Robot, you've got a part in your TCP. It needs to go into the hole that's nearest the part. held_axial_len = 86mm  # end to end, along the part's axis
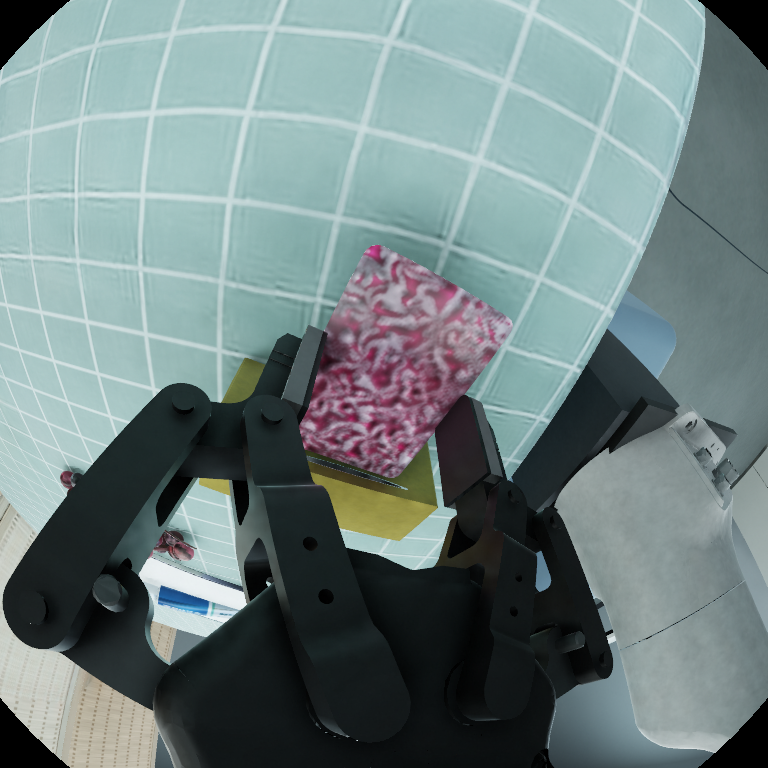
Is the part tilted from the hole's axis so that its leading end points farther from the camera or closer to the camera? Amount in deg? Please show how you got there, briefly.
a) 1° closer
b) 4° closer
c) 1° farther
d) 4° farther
Leading end at x=337, y=460
50 mm back along its center line: x=394, y=371
If it were straight, that would be at x=392, y=374
The difference has a component of 4.8 px farther from the camera
At about 1.41 px/mm, that's 4.8 / 1.41 = 3.4 mm
Its rear end leans asin(3.4 / 50) = 4° that way, so its leading end points closer to the camera
So: b

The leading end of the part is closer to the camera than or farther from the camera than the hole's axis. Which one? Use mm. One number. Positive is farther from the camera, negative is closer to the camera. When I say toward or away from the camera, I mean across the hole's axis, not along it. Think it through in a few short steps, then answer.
Leading end at x=337, y=460, hole at x=341, y=468
Gap along the axis ≈ 2.2 mm
Pushed straight in, it lands at x=335, y=463
Its miss has a component of 0.7 px farther from the camera
Scale that way ≈ 1.69 px/mm
Offset = 0.7 / 1.69 = 0.4 mm
So: 0.4

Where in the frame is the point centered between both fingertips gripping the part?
x=387, y=388

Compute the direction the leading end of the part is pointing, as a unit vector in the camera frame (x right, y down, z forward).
[-0.47, 0.75, 0.47]

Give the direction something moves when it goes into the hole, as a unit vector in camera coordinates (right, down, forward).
[-0.45, 0.72, 0.52]
